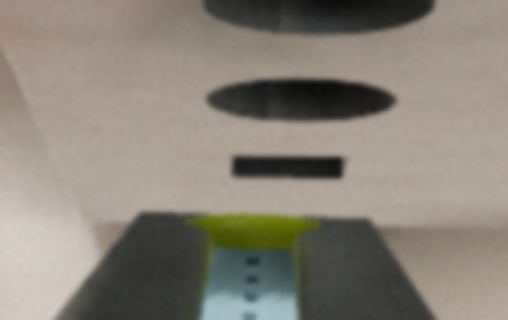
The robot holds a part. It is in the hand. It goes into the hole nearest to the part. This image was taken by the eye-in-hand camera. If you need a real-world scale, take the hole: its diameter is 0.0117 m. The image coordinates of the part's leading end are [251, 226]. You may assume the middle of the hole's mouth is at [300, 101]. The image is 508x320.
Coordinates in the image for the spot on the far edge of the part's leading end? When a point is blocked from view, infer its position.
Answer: [252, 240]
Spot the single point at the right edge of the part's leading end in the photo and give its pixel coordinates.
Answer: [338, 227]
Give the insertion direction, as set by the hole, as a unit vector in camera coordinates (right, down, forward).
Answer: [0.01, -1.00, -0.02]
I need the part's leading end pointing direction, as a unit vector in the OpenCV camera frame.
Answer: [0.01, -1.00, 0.00]
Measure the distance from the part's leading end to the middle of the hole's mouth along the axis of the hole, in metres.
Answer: 0.0083 m
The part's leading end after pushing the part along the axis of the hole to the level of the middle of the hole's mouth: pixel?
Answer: [253, 87]
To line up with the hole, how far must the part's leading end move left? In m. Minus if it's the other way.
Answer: -0.0029
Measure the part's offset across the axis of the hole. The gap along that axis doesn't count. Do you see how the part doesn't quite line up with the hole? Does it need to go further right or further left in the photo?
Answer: It needs to go further right.
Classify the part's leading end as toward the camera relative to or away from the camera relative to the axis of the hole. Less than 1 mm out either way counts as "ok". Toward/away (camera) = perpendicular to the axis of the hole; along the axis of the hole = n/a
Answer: toward
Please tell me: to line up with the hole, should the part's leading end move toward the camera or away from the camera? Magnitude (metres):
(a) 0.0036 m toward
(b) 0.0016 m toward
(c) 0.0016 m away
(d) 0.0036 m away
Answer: d
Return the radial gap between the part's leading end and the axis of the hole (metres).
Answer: 0.0046 m
